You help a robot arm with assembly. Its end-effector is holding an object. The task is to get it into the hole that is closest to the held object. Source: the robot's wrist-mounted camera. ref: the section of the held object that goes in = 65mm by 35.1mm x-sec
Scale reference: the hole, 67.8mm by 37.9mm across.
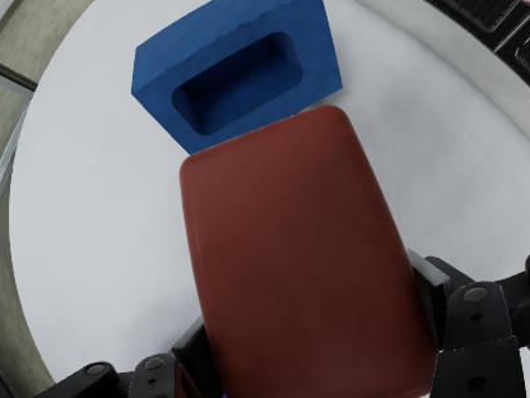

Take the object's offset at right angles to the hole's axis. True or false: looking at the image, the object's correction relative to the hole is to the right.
True

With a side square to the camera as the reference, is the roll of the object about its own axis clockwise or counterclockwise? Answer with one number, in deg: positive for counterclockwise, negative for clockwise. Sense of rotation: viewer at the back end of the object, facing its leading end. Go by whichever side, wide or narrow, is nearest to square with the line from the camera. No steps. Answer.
9.7

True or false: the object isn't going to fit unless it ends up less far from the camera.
False

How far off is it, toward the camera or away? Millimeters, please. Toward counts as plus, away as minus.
+2.5 mm

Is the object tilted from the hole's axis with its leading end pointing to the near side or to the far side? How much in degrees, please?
9.9 degrees to the near side

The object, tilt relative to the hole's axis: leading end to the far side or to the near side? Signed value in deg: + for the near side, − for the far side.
9.9

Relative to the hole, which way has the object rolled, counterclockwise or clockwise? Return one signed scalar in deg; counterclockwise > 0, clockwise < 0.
-1.0

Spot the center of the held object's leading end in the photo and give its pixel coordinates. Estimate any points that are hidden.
x=264, y=145

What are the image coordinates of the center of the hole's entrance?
x=240, y=86

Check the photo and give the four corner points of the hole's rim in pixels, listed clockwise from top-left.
x=164, y=95, x=286, y=25, x=306, y=81, x=202, y=140

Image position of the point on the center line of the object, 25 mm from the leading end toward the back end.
x=280, y=204

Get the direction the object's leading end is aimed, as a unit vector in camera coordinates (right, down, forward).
[-0.27, -0.84, 0.46]

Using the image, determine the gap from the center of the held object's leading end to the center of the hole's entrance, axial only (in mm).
45.6

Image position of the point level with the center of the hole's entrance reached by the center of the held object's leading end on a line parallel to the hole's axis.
x=233, y=85

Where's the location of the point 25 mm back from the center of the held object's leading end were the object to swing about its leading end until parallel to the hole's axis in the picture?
x=290, y=194

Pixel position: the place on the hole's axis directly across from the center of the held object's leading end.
x=271, y=145
